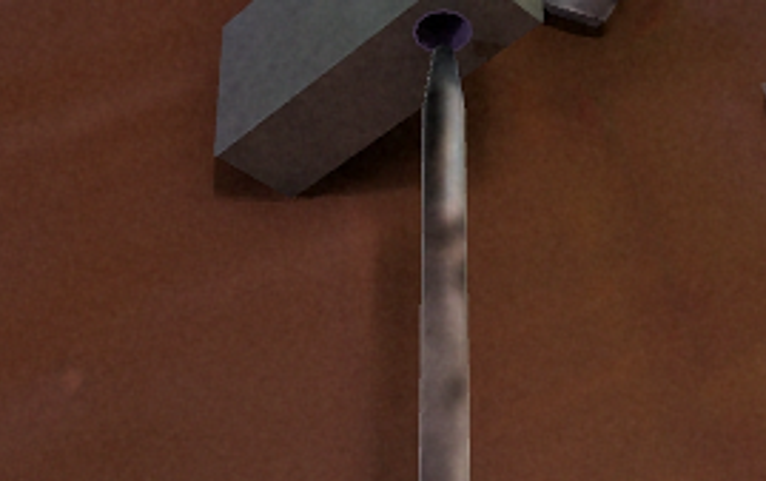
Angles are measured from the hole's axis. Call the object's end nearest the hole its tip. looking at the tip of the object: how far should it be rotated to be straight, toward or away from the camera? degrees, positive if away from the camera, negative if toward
-5.0°
